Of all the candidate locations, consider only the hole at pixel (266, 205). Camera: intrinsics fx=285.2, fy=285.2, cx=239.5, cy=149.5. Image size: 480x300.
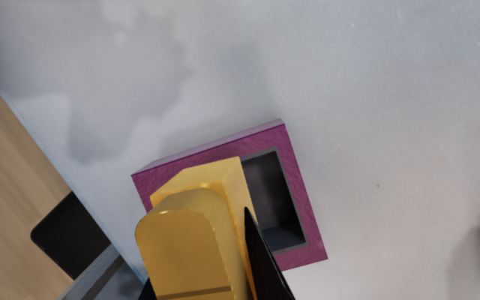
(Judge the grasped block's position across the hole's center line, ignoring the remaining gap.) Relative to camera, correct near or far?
Far
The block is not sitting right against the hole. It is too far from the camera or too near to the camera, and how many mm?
Too near to the camera, by 4 mm.
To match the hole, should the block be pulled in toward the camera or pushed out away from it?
Pushed out
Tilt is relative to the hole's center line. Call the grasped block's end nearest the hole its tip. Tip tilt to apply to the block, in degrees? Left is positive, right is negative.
+5°
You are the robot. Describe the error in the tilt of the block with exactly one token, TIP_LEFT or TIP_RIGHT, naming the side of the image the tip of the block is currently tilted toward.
TIP_RIGHT
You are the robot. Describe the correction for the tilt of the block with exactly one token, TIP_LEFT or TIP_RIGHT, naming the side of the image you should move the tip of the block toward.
TIP_LEFT
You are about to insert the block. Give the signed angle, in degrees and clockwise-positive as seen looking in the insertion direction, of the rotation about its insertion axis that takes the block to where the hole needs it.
-4°
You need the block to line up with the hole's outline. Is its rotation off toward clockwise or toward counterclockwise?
It's off toward clockwise.
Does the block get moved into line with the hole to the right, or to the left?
right
